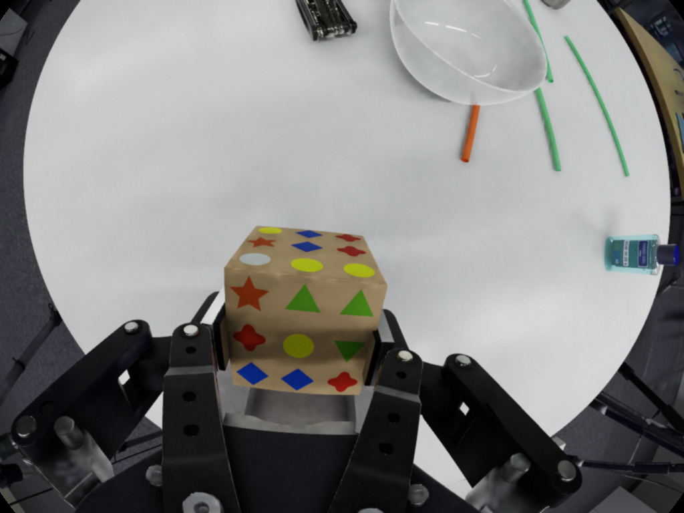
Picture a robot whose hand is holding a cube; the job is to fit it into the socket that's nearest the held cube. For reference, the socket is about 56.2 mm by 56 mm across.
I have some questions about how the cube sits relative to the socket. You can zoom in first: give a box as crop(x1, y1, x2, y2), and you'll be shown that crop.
crop(80, 190, 350, 460)
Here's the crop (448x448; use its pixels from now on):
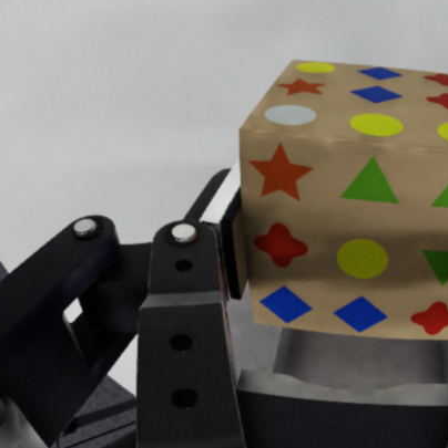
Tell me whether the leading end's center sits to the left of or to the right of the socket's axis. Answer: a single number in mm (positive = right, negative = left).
-2.3
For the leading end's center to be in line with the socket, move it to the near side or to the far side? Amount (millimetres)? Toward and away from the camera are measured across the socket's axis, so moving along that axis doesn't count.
0.3 mm to the far side
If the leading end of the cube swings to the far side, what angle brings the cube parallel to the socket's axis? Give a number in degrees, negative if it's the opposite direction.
5
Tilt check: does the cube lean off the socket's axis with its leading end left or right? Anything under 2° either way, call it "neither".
neither
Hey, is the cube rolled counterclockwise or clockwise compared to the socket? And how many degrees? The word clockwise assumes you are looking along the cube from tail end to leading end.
1° counterclockwise
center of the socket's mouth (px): [369, 323]
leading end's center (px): [365, 271]
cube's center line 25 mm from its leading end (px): [368, 200]
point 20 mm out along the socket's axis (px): [372, 283]
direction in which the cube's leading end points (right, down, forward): [-0.11, 0.93, 0.35]
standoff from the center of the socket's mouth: 25.7 mm
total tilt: 5°
